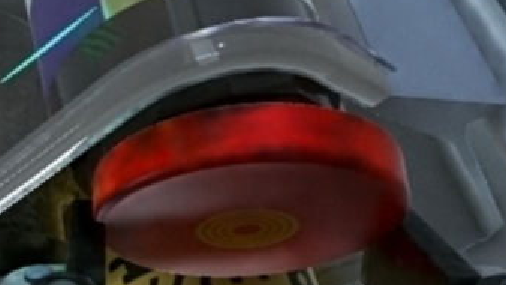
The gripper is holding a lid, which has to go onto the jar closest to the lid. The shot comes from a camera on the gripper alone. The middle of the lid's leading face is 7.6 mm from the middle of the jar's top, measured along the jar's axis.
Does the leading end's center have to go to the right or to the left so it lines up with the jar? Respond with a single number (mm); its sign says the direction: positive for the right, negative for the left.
-4.8

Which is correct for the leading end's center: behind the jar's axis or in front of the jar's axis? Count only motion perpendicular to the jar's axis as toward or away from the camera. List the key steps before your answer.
Leading end at (241, 181), jar at (214, 170)
Gap along the axis ≈ 7.6 mm
Pushed straight on, it lands at (230, 151)
Its miss has a component of 12.6 px toward the viewer
Scale that way ≈ 2.04 px/mm
Offset = 12.6 / 2.04 = 6.2 mm
Answer: in front

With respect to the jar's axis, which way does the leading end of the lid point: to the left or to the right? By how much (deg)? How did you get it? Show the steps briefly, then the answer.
Leading end at (241, 181)
10 mm back along its center line: (246, 225)
If it were straight, that would be at (256, 223)
The difference has a component of 10.6 px to the left
At about 4.91 px/mm, that's 10.6 / 4.91 = 2.2 mm
Its tail end leans asin(2.2 / 10) = 13° that way, so its leading end points to the right
Answer: right, 13 degrees
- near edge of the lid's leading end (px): (218, 105)
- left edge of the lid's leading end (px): (99, 200)
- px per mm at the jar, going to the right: 4.4
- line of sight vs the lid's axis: 65 degrees
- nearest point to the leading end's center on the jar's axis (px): (224, 199)
